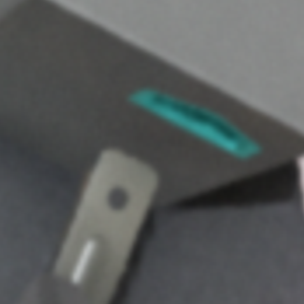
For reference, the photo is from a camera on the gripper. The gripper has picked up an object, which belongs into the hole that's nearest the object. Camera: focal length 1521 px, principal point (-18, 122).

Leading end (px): (131, 157)
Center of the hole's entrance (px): (199, 122)
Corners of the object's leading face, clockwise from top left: (99, 142), (105, 142), (163, 172), (156, 172)
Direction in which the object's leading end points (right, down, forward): [0.38, -0.91, 0.18]
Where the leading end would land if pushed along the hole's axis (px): (152, 103)
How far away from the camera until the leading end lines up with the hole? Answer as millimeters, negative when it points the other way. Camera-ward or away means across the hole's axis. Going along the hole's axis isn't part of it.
0.3
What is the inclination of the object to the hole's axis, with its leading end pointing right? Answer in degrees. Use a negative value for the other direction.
1
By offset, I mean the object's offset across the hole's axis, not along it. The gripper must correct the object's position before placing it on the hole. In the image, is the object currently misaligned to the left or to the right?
To the left
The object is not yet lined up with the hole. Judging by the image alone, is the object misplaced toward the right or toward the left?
Toward the left
